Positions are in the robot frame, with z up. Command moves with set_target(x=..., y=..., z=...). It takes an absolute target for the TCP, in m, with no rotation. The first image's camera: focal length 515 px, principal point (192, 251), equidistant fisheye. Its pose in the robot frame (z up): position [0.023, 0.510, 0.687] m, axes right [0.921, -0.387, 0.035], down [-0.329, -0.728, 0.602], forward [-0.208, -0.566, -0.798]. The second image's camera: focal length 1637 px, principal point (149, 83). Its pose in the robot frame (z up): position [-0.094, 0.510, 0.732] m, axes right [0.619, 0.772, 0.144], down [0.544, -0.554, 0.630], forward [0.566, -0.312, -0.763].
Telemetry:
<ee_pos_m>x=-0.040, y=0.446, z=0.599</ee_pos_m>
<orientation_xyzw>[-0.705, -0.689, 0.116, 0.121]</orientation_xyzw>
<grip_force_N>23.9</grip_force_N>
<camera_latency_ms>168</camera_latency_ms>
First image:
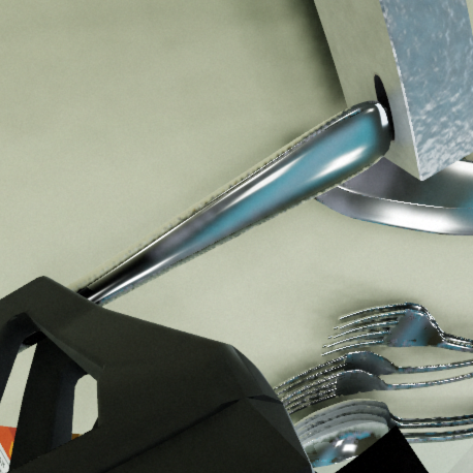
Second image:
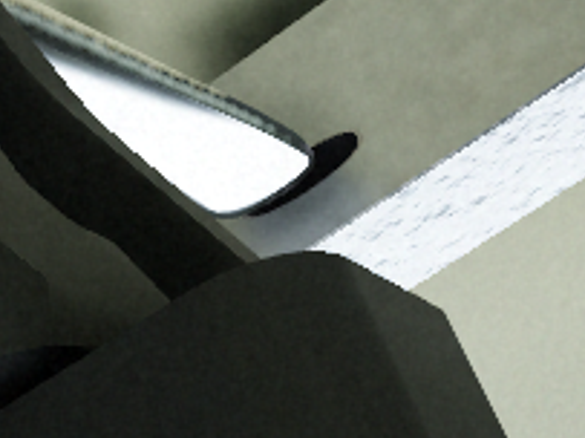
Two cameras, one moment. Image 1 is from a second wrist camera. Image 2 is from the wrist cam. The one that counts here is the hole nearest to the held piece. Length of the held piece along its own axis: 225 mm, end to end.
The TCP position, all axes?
x=-0.040, y=0.446, z=0.599

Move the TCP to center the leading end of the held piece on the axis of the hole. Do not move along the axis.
set_target(x=-0.040, y=0.450, z=0.599)
